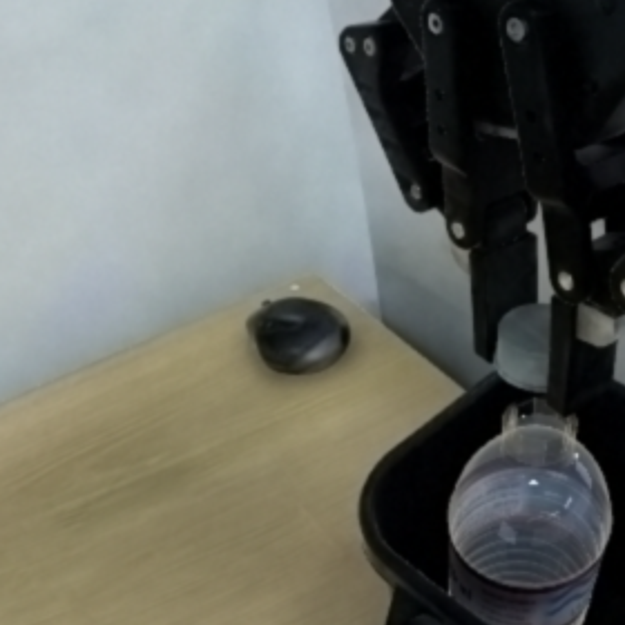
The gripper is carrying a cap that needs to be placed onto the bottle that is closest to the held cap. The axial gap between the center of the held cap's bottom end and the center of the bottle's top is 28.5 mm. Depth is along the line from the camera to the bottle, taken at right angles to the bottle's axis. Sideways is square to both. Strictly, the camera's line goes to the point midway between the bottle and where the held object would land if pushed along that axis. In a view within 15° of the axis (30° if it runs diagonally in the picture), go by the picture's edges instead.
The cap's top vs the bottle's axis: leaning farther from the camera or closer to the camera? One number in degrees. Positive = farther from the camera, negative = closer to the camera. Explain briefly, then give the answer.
If it were straight, the cap would be seen about 53° from end-on
It's seen about 54° from end-on
Its top leans 54 - 53 = 1° farther from the camera, so its lower end points closer to the camera
So: 1
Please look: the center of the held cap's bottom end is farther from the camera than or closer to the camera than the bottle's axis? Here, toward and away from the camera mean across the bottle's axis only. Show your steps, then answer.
Lower end at (542, 361), bottle at (540, 419)
Gap along the axis ≈ 28.5 mm
Pushed straight on, it lands at (537, 432)
Its miss has a component of 13.4 px closer to the camera
Scale that way ≈ 2.09 px/mm
Offset = 13.4 / 2.09 = 6.4 mm
So: closer
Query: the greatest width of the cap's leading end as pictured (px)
97 px
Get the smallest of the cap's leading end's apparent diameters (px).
59 px
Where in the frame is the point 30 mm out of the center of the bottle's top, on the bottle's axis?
(545, 344)
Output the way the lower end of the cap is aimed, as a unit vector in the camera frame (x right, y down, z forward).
[0.21, 0.79, 0.57]
